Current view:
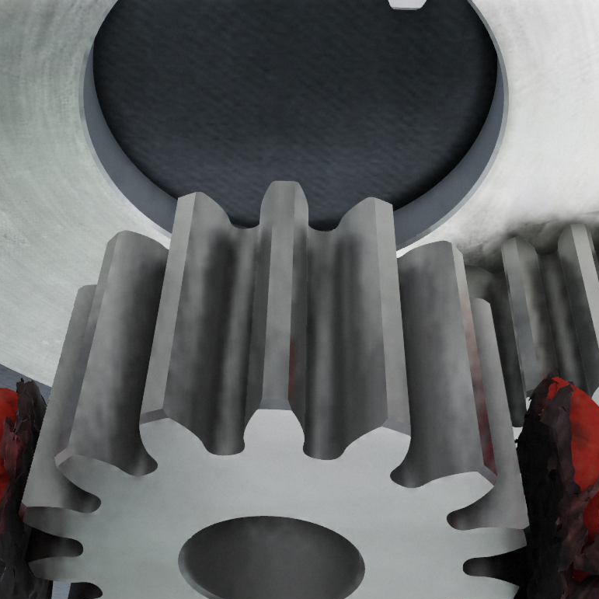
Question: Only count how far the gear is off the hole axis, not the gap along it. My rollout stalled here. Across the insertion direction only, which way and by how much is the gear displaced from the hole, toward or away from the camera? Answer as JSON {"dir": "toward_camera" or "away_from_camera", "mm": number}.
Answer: {"dir": "away_from_camera", "mm": 3}
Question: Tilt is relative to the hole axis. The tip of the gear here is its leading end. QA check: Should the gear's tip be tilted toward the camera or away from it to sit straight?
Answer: The tip should be tilted 5° toward the camera.
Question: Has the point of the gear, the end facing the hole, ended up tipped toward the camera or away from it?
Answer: Away from it
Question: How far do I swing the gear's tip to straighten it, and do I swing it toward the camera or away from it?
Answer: 5°, toward the camera
